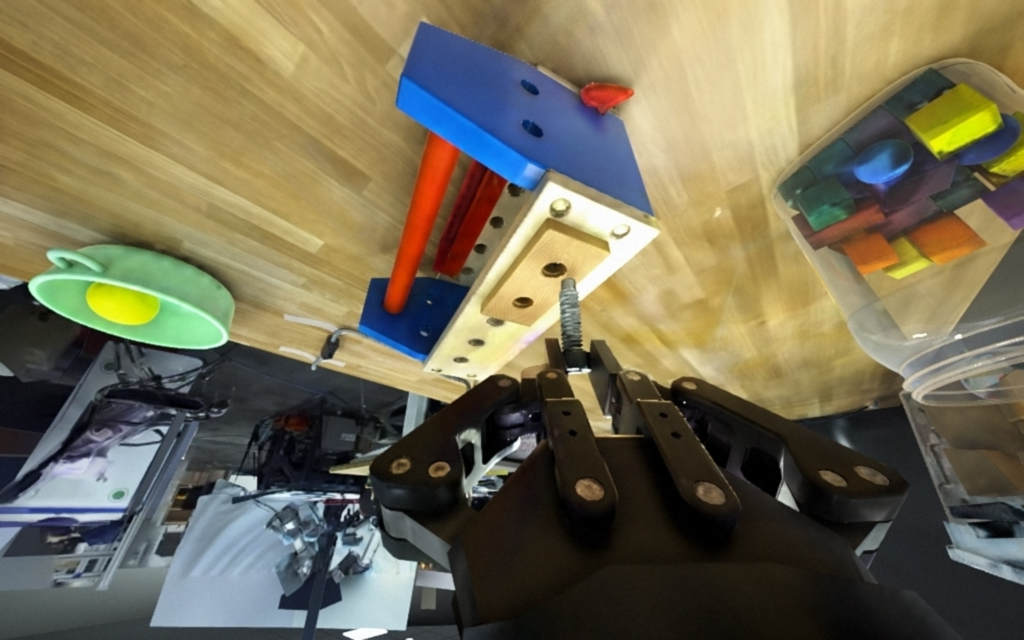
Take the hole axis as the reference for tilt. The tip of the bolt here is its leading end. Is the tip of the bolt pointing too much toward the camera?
Yes
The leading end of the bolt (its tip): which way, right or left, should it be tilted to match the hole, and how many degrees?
Left, 3°
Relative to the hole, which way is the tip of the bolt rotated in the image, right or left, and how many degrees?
Right, 3 degrees
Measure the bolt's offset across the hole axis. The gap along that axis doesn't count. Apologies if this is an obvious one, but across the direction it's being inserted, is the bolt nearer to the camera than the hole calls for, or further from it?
further
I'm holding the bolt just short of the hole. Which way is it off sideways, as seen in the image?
Right.
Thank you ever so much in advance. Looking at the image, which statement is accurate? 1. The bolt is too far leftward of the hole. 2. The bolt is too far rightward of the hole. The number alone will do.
2
